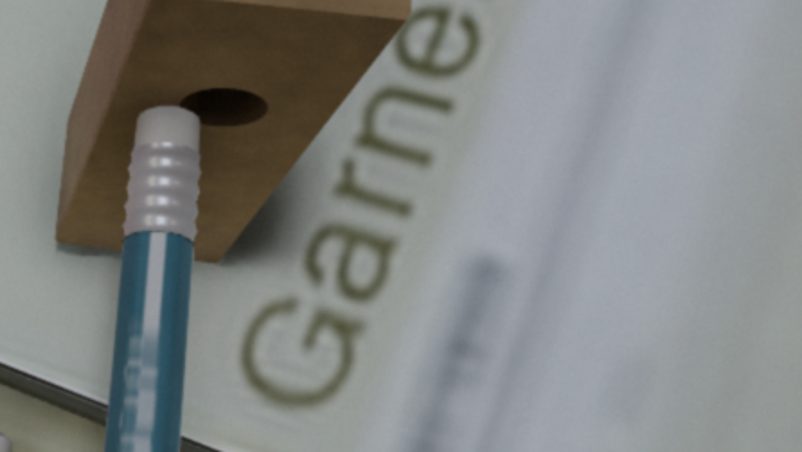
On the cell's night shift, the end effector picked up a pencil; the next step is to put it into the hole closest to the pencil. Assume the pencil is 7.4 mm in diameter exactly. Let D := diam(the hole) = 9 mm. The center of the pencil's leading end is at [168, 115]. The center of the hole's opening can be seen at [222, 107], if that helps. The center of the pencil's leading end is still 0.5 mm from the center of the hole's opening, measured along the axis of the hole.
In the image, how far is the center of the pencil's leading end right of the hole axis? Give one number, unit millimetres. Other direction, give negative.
-5

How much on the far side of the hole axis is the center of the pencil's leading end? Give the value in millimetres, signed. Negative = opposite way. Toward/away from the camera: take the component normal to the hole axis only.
1

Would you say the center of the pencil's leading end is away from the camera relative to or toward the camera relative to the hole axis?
away

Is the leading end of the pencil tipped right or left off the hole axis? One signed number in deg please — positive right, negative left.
0

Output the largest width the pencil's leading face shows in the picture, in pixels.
63 px

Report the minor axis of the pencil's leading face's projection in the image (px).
27 px

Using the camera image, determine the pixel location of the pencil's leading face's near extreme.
[169, 101]

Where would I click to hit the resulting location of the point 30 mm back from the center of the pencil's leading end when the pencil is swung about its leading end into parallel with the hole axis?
[148, 377]

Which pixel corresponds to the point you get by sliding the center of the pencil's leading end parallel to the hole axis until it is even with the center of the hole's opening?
[169, 111]

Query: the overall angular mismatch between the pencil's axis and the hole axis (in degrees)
0°
